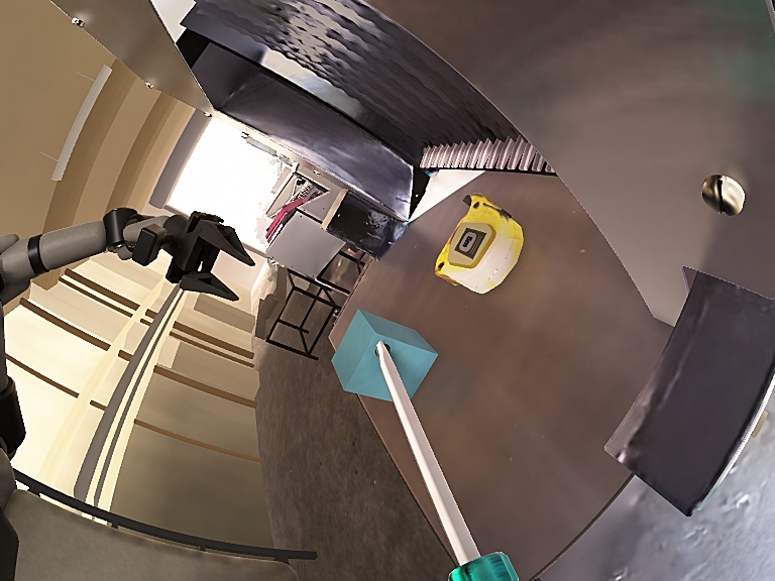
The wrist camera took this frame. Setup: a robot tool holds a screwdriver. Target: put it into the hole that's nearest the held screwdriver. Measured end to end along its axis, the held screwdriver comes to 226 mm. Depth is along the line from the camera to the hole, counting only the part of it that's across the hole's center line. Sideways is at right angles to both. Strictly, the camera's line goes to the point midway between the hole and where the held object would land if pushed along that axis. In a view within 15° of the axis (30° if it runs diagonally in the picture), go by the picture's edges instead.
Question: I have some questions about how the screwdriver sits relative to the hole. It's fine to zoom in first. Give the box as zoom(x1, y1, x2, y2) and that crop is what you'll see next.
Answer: zoom(310, 280, 420, 390)
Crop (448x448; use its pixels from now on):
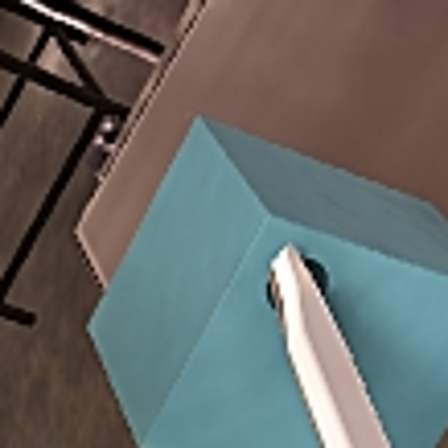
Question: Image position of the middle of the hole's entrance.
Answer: [296, 287]
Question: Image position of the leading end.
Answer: [279, 258]
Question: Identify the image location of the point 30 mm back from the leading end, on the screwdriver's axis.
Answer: [328, 389]
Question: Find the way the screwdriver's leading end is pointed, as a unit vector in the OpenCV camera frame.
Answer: [-0.23, -0.43, 0.88]
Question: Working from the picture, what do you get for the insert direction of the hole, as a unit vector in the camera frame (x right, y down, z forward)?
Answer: [-0.36, -0.34, 0.87]
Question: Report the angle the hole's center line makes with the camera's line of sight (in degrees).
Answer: 37°
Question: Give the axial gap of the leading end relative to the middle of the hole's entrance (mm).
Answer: 4.8 mm
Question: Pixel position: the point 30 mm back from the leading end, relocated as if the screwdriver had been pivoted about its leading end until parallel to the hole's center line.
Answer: [358, 370]
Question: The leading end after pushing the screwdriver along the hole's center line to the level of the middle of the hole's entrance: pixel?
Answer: [269, 242]
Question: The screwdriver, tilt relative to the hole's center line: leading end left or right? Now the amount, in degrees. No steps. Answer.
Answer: right, 9°
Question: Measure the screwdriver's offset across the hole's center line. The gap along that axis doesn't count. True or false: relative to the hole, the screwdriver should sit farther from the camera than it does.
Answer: True
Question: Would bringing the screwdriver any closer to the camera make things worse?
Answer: Yes
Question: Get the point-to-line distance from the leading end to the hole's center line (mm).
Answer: 9.6 mm
